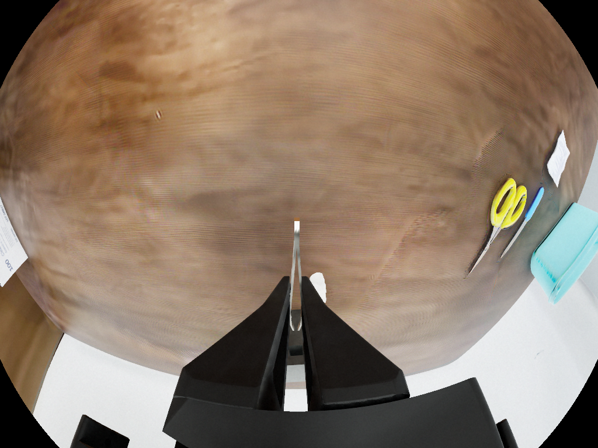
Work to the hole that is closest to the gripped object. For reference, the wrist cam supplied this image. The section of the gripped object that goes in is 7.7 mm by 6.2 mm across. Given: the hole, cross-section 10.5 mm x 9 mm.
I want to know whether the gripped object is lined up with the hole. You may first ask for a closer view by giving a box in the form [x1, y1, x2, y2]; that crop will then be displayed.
[250, 280, 350, 380]
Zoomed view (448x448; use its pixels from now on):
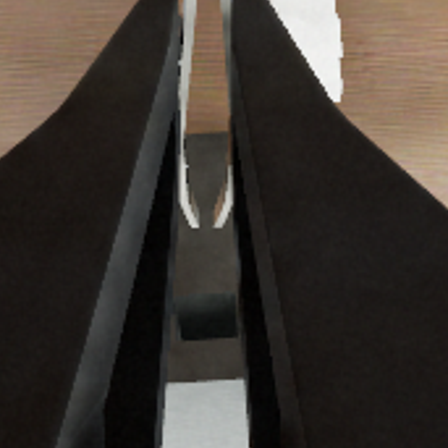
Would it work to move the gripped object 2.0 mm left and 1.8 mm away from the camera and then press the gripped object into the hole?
Not yet. Swing the gripped object's rear end 3 degrees left, pivoting on its leading end. Turn it 2 degrees counterclockwise, as seen from its rear end. Then make that move, and slide it straight in.
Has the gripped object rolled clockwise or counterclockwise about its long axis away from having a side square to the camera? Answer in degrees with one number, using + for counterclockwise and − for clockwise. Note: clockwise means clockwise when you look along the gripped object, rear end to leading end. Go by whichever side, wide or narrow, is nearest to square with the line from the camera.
1
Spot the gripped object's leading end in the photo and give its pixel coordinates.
(206, 219)
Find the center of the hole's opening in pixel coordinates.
(205, 316)
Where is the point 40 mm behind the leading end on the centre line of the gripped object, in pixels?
(206, 45)
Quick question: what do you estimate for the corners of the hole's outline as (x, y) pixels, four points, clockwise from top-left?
(173, 295), (234, 291), (238, 337), (175, 341)
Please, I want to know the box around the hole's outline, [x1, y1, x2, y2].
[173, 291, 238, 341]
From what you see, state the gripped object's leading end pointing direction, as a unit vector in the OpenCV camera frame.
[-0.01, 0.83, 0.56]
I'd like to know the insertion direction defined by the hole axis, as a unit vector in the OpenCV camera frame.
[0.04, 0.84, 0.55]
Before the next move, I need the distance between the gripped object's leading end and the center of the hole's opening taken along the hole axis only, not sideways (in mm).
36.9 mm
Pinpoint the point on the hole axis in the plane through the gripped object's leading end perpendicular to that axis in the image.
(191, 210)
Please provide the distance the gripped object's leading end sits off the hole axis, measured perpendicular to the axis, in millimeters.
2.7 mm
